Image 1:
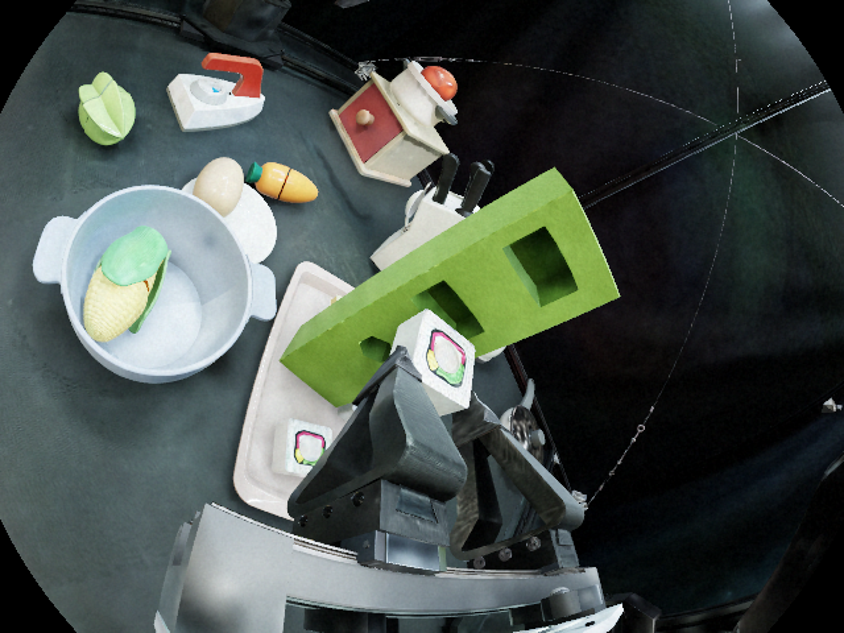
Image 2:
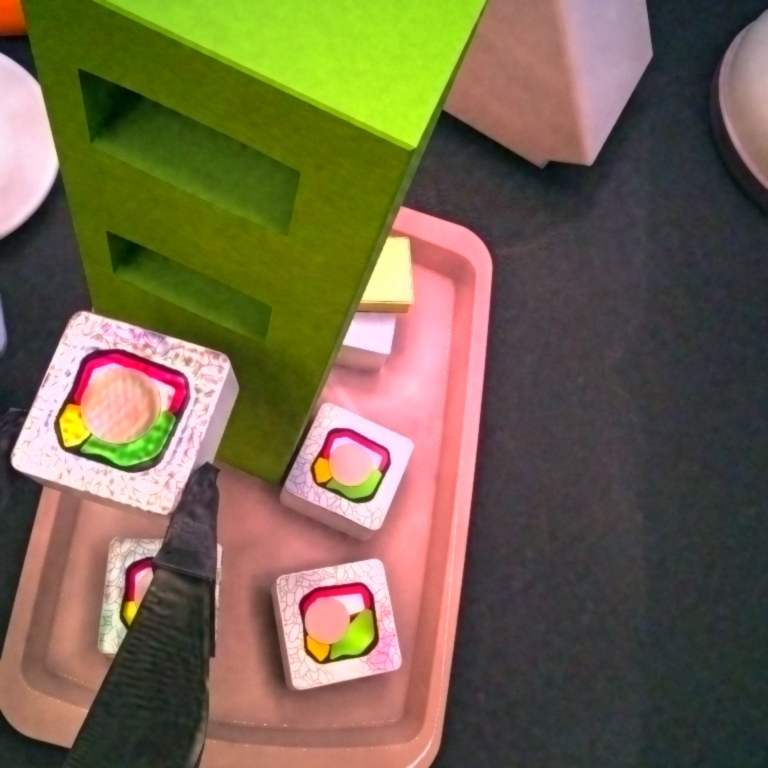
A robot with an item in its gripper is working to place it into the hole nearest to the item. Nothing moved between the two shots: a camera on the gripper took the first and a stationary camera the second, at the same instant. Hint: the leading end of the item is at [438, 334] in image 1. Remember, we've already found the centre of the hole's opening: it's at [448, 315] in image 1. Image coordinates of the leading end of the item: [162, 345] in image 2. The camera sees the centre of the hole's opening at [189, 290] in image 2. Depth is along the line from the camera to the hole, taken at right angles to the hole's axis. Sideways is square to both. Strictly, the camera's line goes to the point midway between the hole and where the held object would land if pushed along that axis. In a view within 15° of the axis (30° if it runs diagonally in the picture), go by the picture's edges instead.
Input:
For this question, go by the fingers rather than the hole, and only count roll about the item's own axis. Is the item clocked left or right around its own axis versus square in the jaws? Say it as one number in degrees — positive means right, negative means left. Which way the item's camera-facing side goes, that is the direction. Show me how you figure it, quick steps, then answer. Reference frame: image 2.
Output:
Across its leading end, its midline runs from [88, 322] to [236, 368]
Square in the fingers, that would run from [87, 322] to [236, 368]
So it's rolled about 1° left
=> -1
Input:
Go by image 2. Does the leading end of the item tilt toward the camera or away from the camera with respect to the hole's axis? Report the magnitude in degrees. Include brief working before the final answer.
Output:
If it were straight, the item would be seen about 72° from end-on
It's seen about 76° from end-on
Its tail end leans 76 - 72 = 4° away from the camera, so its leading end points toward the camera
=> toward, 4°
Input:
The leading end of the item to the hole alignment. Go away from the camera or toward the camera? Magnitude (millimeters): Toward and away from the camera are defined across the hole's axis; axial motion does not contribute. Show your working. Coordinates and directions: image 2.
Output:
Image 2: leading end at [162, 345], hole at [189, 290]
Image 1: leading end at [438, 334], hole at [448, 315]
Let g be the gap along the axis, d the offset away from image 2's camera, and s the offset to the right in image 2
s ≈ 0.6 mm
In image 2 it looks 14.2 mm out along the axis: 0.93 g + 0.37 d = 14.2
In image 1 it looks -3.5 mm across the axis (right is positive): -0.85 d + 0.53 s = -3.5
Solving: g = 13.5 mm, d = 4.5 mm
=> toward, 4.5 mm
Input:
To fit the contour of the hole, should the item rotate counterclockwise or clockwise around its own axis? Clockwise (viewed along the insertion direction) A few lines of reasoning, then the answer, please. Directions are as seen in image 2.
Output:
Across its leading end, its midline runs from [88, 322] to [236, 368]
Matched to the hole, that would run from [86, 319] to [236, 371]
So it's rolled about 7° counterclockwise
=> clockwise
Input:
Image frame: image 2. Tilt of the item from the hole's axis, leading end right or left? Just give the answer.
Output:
left
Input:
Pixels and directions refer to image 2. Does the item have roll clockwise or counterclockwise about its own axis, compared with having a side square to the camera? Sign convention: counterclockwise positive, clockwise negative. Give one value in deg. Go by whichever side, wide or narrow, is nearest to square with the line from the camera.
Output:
16
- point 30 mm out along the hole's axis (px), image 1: [441, 355]
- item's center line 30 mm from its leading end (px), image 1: [428, 384]
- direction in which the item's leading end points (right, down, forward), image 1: [0.18, -0.73, 0.66]
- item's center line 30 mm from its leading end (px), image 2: [112, 468]
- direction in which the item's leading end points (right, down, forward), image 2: [0.29, -0.91, 0.28]
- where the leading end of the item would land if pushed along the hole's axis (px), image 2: [188, 297]
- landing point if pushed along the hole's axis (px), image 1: [441, 318]
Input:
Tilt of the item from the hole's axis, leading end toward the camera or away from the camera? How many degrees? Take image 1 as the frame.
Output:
toward, 8°
